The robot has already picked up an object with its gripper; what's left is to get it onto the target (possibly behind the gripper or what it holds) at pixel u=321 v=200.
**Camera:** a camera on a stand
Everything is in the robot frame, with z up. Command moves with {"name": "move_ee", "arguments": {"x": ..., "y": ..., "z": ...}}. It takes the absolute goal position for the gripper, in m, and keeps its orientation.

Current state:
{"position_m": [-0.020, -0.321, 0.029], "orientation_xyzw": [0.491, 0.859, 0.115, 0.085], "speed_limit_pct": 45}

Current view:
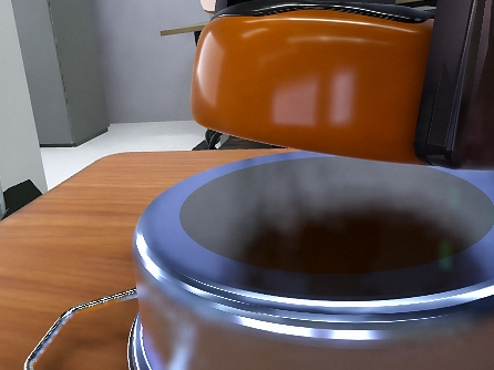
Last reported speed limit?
45%
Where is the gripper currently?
[-0.020, -0.321, 0.029]
